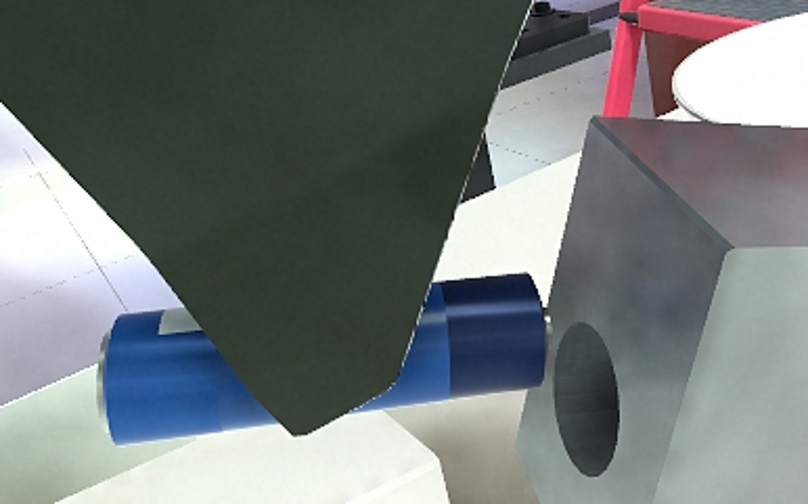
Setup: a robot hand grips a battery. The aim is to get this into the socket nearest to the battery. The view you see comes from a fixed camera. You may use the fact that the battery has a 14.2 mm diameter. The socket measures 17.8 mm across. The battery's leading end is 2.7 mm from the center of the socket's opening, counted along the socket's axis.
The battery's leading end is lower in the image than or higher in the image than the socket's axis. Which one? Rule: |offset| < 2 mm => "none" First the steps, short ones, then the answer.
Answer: Leading end at (546, 327), socket at (584, 397)
Gap along the axis ≈ 2.7 mm
Pushed straight in, it lands at (565, 326)
Its miss has a component of 72.6 px up in the image
Scale that way ≈ 8.41 px/mm
Offset = 72.6 / 8.41 = 8.6 mm
Final answer: higher
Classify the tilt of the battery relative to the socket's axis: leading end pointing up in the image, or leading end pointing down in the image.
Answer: up
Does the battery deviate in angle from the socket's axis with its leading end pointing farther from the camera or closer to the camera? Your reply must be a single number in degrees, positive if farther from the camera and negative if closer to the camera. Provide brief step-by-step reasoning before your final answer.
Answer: If it were straight, the battery would be seen about 66° from end-on
It's seen about 77° from end-on
Its back end leans 77 - 66 = 11° farther from the camera, so its leading end points closer to the camera
Final answer: -11
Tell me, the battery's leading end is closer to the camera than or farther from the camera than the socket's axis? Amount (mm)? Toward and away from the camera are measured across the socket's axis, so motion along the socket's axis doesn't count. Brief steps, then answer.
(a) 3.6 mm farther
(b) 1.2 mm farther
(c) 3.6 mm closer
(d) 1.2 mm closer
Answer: Leading end at (546, 327), socket at (584, 397)
Gap along the axis ≈ 2.7 mm
Pushed straight in, it lands at (565, 326)
Its miss has a component of 12.7 px farther from the camera
Scale that way ≈ 3.49 px/mm
Offset = 12.7 / 3.49 = 3.6 mm
Final answer: a
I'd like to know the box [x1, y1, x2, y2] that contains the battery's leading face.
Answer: [535, 279, 559, 376]
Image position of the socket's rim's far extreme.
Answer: (553, 397)
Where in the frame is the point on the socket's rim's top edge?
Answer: (578, 321)
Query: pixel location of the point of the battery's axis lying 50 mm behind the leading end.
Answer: (112, 380)
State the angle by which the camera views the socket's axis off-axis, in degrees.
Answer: 64°
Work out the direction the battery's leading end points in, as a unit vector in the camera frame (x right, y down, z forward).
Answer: [0.96, -0.04, 0.26]
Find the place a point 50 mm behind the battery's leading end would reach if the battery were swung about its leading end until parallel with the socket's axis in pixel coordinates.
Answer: (101, 354)
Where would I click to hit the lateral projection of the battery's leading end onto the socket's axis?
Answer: (564, 399)
